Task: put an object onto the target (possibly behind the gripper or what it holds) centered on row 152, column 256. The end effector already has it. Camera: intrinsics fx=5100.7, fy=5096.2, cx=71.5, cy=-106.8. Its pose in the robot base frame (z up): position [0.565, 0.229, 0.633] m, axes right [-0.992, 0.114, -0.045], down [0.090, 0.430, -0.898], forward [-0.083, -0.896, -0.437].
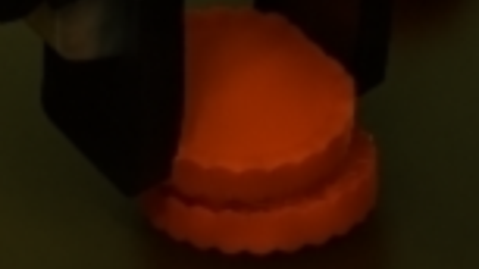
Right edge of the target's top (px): (377, 148)
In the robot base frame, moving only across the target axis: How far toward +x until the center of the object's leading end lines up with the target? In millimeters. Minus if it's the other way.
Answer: -3.3
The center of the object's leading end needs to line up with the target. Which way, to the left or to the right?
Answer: Right
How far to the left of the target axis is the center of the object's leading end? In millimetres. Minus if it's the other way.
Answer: +3.2
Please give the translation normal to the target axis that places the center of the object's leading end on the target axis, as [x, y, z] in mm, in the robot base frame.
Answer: [-3.3, -0.3, 0.0]
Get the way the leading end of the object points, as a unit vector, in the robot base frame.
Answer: [0.06, -0.26, -0.96]
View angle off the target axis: 61°
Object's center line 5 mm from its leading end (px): (234, 94)
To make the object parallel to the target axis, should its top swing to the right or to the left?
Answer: Left
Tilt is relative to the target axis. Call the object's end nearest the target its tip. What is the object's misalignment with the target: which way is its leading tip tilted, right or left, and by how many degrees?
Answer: Left, 6 degrees
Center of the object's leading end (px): (231, 122)
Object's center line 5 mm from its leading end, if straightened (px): (230, 89)
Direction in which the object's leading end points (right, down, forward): [-0.05, 0.76, 0.65]
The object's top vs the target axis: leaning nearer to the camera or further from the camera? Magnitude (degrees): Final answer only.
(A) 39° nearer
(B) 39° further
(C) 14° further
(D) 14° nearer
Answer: D
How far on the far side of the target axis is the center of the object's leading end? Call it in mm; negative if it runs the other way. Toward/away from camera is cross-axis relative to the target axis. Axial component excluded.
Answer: -0.8
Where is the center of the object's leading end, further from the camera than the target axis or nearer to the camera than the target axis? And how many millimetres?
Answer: 0.8 mm nearer
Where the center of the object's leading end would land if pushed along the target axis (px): (233, 156)
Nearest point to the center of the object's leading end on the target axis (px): (255, 118)
